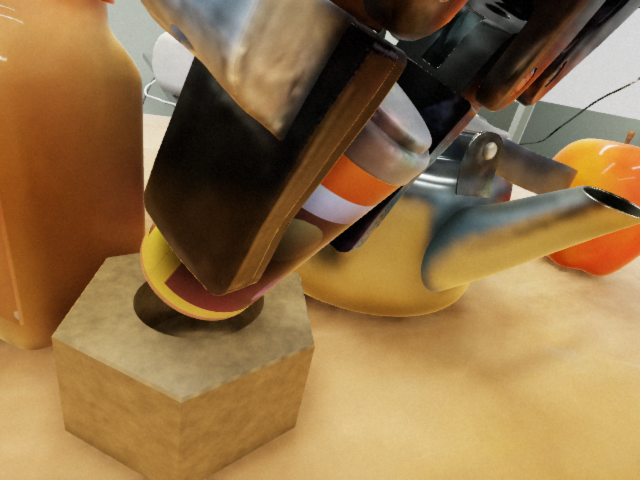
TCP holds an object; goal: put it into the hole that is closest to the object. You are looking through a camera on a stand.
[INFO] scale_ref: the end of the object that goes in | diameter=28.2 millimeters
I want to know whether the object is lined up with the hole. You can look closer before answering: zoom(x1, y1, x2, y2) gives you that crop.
zoom(30, 190, 270, 430)
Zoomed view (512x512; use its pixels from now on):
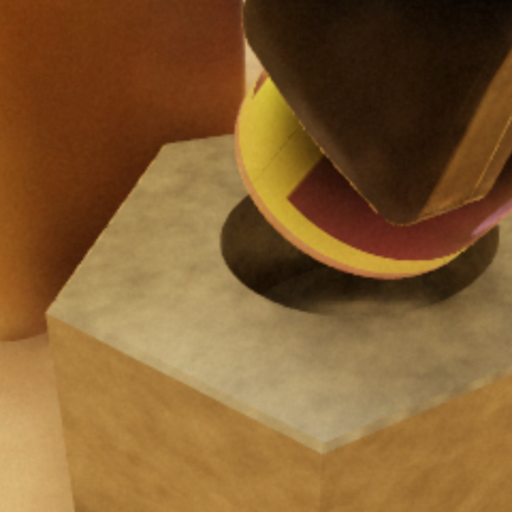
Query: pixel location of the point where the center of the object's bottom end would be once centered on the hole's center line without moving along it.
(373, 153)
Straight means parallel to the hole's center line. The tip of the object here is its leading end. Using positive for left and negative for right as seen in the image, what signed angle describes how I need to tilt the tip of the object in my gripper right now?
-26°
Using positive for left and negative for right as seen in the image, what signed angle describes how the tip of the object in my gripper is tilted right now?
26°
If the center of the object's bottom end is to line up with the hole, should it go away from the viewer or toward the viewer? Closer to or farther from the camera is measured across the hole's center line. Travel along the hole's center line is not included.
away
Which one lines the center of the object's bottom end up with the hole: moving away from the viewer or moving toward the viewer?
away
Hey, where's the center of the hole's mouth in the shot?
(367, 228)
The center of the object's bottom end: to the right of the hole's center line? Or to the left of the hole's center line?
left
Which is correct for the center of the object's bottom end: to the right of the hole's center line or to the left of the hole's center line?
left
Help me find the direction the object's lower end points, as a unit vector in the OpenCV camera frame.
[-0.66, 0.54, 0.53]
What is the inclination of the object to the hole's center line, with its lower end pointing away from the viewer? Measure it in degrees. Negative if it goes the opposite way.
+24
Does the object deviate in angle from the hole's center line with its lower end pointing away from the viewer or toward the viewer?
away
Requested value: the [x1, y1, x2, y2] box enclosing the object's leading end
[229, 62, 472, 284]
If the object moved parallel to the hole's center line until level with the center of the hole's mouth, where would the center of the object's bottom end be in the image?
(357, 243)
